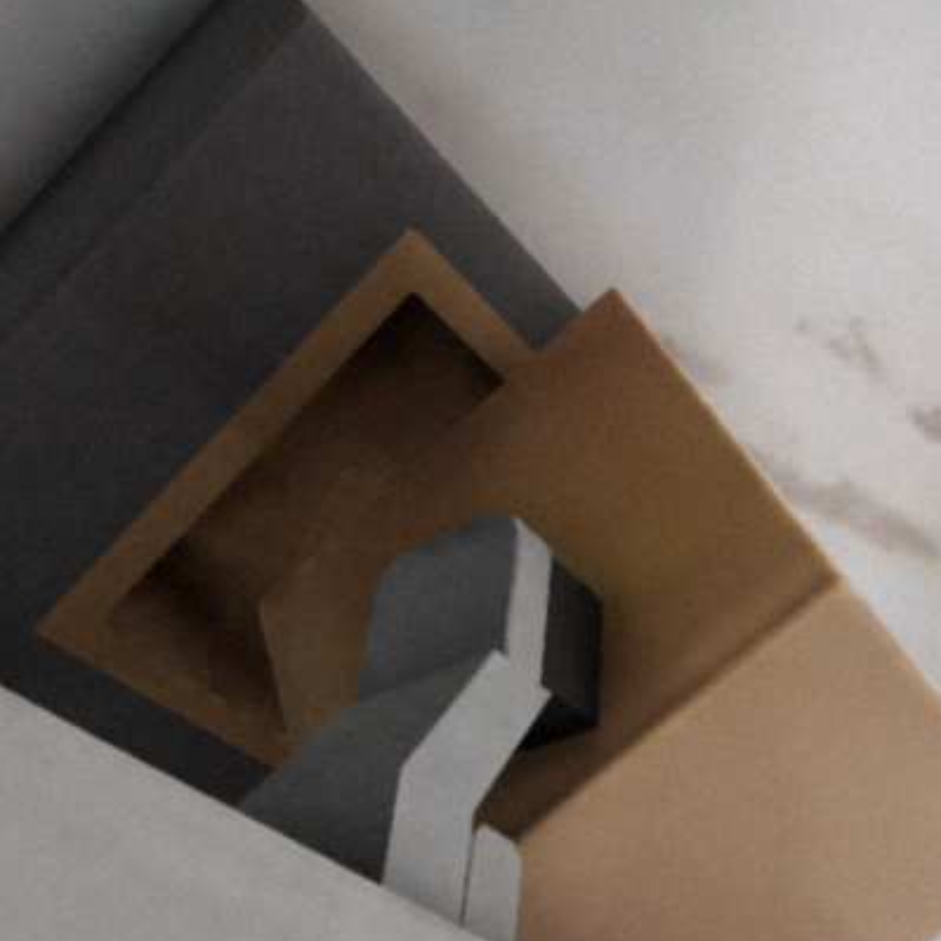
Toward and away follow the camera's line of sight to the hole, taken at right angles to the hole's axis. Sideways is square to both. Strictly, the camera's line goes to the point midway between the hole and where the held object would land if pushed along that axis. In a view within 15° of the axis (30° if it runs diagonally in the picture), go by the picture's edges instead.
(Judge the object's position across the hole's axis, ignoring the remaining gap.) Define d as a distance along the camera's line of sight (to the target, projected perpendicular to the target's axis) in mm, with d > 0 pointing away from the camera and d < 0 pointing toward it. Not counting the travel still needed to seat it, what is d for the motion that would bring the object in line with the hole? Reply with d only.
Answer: 1.0
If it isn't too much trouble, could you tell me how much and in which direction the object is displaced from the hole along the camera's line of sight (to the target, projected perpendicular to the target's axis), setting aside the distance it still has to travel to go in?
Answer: 1.0 mm toward the camera
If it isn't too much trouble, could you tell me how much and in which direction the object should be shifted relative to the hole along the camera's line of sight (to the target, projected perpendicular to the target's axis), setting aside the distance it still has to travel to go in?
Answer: 1.0 mm away from the camera
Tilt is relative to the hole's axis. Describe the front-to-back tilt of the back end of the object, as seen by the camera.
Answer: Leaning away from the camera
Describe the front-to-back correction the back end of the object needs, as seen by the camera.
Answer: Leaning toward the camera
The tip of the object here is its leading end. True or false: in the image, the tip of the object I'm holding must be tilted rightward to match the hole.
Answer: False
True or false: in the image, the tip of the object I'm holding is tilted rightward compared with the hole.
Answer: True
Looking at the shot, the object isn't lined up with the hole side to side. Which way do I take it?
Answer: Left
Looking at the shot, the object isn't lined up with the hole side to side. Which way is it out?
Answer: Right
